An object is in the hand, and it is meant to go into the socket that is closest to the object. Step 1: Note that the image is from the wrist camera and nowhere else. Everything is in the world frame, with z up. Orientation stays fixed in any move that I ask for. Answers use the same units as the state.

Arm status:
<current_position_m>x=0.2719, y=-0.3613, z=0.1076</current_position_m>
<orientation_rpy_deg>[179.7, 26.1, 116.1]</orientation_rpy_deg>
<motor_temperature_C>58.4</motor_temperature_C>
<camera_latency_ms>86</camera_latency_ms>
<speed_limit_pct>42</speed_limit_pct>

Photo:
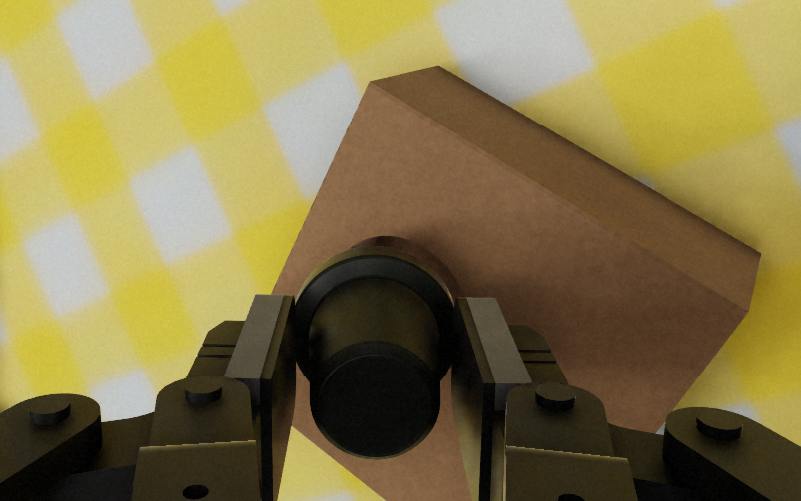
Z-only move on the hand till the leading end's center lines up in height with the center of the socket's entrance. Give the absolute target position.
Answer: x=0.2719, y=-0.3613, z=0.0888
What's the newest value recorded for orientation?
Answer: [179.7, 26.1, 116.1]
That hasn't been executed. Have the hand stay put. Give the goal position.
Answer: x=0.2719, y=-0.3613, z=0.1076
